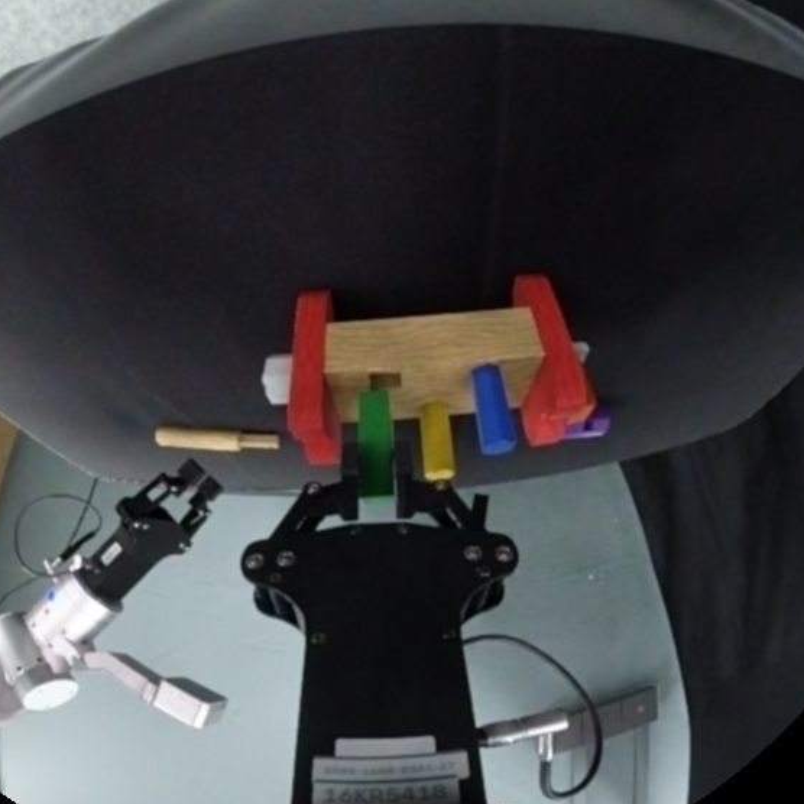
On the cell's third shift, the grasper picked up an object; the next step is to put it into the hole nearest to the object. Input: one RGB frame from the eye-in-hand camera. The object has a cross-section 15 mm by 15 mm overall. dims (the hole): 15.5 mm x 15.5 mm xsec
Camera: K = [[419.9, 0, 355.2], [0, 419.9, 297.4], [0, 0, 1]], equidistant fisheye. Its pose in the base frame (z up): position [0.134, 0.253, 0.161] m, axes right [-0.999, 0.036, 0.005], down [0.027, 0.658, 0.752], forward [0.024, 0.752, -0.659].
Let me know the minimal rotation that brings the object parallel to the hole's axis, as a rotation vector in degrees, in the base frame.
[1, 0, 0]
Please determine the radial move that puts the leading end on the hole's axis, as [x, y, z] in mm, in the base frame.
[-5.4, -6.9, 0.0]
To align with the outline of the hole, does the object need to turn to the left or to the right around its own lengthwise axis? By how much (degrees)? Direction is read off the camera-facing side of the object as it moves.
right, 4°
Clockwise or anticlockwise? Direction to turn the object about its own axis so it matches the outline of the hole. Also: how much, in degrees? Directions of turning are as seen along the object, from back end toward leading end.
clockwise, 4°
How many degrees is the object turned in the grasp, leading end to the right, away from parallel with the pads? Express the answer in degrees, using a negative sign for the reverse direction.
0
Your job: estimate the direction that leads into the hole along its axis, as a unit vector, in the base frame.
[0.00, 0.00, -1.00]
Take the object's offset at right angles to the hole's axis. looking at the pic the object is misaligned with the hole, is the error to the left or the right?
to the left
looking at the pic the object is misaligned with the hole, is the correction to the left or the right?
to the right
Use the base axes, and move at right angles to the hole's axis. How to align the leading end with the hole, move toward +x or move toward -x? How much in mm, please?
-x, 5.4 mm
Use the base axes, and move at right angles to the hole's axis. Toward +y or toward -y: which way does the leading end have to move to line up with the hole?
-y
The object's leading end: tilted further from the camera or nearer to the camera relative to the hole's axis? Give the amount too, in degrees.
nearer, 1°
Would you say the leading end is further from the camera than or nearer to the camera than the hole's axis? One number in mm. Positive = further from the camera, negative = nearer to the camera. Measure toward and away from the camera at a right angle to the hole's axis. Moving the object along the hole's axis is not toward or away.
6.7
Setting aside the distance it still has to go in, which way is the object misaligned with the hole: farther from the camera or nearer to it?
Farther
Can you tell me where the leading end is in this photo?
x=375, y=396
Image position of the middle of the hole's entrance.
x=385, y=381
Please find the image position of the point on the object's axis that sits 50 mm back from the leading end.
x=378, y=492
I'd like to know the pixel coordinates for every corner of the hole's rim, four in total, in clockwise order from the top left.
x=368, y=374, x=401, y=372, x=401, y=387, x=371, y=390
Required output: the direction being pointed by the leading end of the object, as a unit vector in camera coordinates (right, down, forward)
[-0.01, -0.76, 0.65]
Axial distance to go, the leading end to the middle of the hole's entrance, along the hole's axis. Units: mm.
4.3 mm
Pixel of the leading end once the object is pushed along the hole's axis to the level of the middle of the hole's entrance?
x=374, y=388
